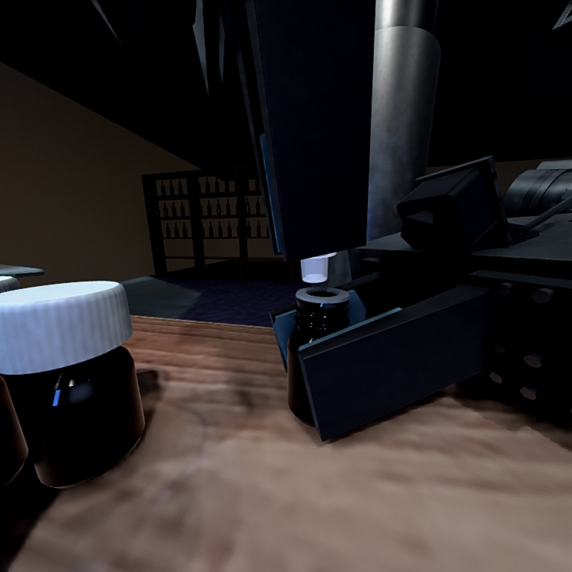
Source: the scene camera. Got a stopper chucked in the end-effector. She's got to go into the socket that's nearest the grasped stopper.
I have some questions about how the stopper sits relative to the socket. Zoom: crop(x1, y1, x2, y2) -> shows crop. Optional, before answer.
crop(270, 240, 370, 340)
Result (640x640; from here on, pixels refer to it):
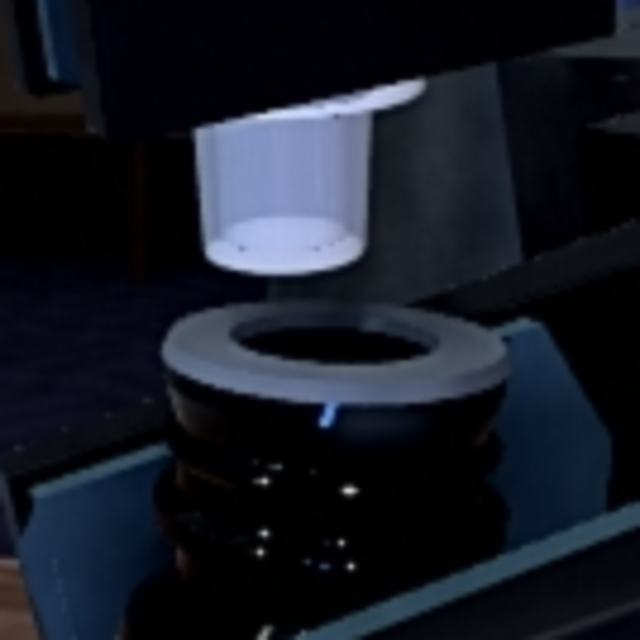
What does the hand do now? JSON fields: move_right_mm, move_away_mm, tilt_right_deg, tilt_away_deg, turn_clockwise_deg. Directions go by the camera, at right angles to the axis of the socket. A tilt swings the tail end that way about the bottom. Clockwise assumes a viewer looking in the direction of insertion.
{"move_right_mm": 3.0, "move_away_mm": -9.6, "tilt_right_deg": 3, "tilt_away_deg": 7, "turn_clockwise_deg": 0}
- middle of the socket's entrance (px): (333,337)
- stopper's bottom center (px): (284,249)
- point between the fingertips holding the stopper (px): (295,47)
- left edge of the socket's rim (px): (234,333)
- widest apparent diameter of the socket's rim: 200 px
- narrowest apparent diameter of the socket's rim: 48 px
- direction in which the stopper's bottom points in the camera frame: [0.07, 0.94, 0.33]
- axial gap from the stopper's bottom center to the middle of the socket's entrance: 3.1 mm
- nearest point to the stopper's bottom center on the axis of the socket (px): (335,282)
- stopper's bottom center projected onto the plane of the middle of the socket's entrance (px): (283,298)
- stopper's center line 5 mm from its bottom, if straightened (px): (286,170)
